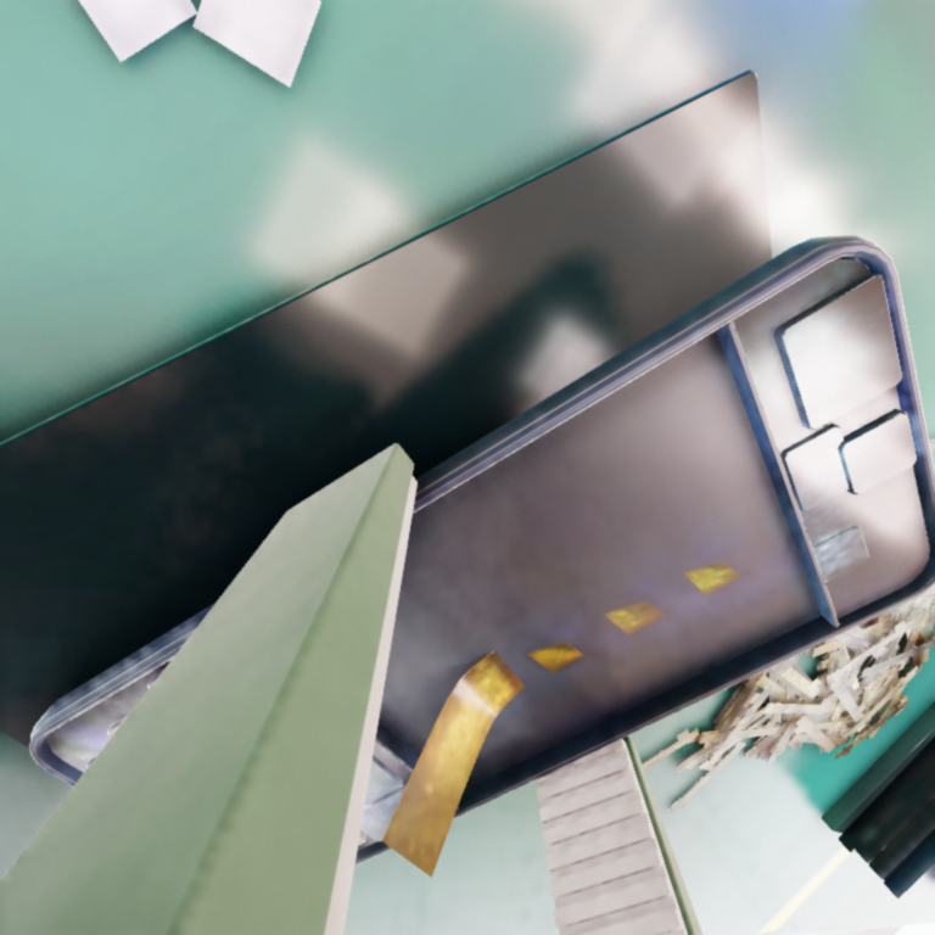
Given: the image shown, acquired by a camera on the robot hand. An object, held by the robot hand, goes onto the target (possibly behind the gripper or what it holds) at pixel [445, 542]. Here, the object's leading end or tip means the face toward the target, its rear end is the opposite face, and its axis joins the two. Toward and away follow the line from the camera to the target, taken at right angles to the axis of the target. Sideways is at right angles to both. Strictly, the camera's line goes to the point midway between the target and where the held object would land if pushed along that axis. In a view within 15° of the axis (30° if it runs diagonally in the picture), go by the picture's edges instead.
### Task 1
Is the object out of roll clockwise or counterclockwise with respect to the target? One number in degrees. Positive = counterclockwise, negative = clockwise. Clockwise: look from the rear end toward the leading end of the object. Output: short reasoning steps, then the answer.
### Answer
Across its leading end, its midline runs from (174, 804) to (893, 415)
Matched to the target, that would run from (135, 776) to (899, 468)
So it's rolled about 8° counterclockwise
So: 8
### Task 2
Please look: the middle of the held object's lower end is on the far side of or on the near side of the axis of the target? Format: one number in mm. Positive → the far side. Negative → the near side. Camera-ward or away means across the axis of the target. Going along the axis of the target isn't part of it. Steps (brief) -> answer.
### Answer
Leading end at (485, 635), target at (445, 542)
Gap along the axis ≈ 21.7 mm
Pushed straight on, it lands at (456, 574)
Its miss has a component of 33.2 px to the far side
Scale that way ≈ 3.37 px/mm
Offset = 33.2 / 3.37 = 9.9 mm
So: 9.9
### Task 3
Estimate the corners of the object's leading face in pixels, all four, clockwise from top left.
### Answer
(28, 715), (848, 208), (924, 559), (285, 871)
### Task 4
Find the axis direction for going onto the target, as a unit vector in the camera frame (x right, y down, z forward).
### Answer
[-0.30, -0.38, 0.88]
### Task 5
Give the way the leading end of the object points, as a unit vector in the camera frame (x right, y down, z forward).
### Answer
[-0.09, -0.41, 0.91]
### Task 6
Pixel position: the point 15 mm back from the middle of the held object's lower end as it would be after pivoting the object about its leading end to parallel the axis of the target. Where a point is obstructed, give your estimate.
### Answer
(514, 694)
